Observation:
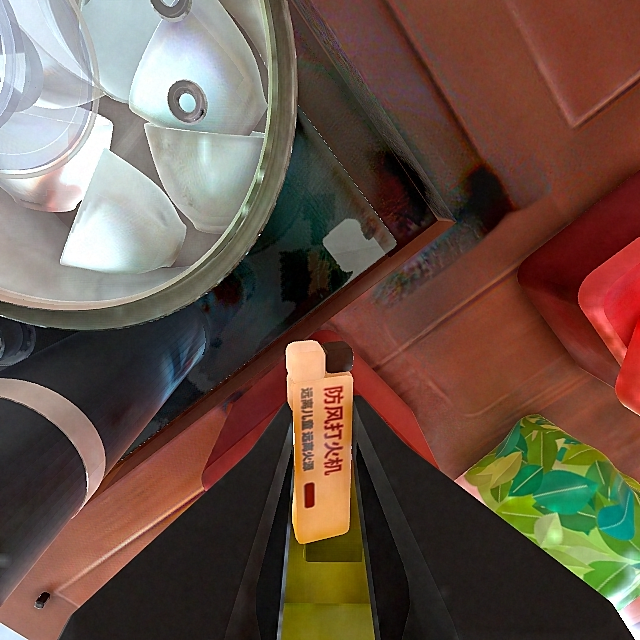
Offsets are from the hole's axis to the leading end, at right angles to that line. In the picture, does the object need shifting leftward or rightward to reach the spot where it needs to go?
It needs shifting rightward.
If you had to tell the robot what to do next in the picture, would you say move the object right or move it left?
I'd say move it right.
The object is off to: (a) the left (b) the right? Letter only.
a
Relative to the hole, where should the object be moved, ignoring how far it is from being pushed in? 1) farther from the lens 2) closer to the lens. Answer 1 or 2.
2
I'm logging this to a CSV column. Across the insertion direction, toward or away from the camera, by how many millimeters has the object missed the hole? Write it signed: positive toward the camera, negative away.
-4.8
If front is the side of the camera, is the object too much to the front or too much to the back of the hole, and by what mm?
Too much to the back, 4.8 mm.
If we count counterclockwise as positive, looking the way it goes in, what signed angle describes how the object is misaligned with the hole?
15°
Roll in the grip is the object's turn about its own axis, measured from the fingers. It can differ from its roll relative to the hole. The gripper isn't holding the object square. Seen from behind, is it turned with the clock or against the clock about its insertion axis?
It's turned against the clock.
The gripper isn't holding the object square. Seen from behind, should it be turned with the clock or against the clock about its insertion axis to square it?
It should be turned with the clock.
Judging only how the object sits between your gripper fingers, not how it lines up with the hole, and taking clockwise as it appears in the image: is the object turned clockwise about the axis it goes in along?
No
